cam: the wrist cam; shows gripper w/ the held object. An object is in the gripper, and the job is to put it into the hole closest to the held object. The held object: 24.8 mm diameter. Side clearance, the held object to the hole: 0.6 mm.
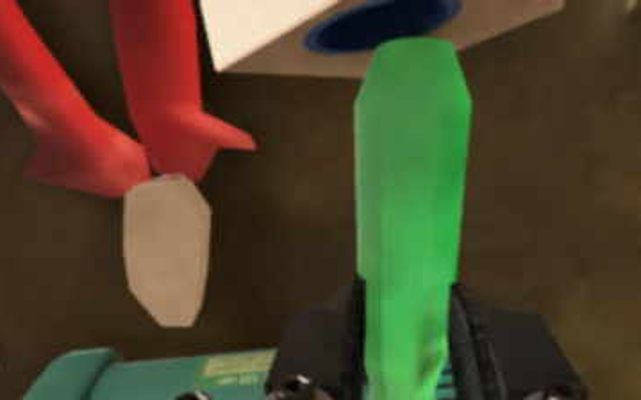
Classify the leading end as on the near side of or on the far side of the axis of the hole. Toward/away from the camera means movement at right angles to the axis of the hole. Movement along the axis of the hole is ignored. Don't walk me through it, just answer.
Far side
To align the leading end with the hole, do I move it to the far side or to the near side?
Near side
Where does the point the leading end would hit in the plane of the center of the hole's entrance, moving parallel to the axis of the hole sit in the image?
(412, 32)
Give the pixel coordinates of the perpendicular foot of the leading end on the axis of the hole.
(383, 44)
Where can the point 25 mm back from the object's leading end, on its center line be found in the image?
(409, 173)
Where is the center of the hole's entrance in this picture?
(381, 27)
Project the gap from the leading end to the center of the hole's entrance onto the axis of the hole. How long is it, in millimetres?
3 mm
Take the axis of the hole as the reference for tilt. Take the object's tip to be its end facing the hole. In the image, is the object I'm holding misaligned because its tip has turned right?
Yes
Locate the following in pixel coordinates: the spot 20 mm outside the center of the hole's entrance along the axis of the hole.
(396, 135)
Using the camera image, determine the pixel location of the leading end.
(414, 47)
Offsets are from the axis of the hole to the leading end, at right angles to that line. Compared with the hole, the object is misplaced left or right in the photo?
Right
